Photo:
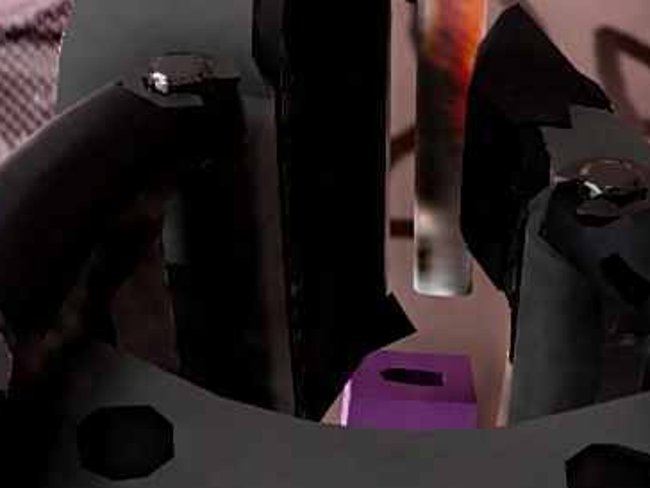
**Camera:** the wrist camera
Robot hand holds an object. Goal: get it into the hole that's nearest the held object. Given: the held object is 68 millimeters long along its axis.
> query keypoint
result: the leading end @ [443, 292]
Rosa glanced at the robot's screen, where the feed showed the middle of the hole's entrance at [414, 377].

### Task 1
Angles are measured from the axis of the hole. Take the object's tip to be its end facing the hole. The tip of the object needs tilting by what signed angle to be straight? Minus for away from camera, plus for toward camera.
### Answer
+7°
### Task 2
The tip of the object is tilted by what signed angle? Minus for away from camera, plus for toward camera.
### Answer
-7°
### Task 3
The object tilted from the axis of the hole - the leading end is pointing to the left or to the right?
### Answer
Right
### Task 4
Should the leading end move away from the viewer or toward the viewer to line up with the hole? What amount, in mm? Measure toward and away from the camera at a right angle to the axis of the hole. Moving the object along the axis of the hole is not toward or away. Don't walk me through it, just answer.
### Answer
Toward, 10.3 mm
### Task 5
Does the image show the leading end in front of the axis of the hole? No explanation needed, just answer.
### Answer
No
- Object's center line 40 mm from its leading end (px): [454, 50]
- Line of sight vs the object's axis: 50°
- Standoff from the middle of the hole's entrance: 8.6 mm
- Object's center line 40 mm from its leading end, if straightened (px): [484, 39]
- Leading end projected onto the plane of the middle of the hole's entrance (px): [435, 338]
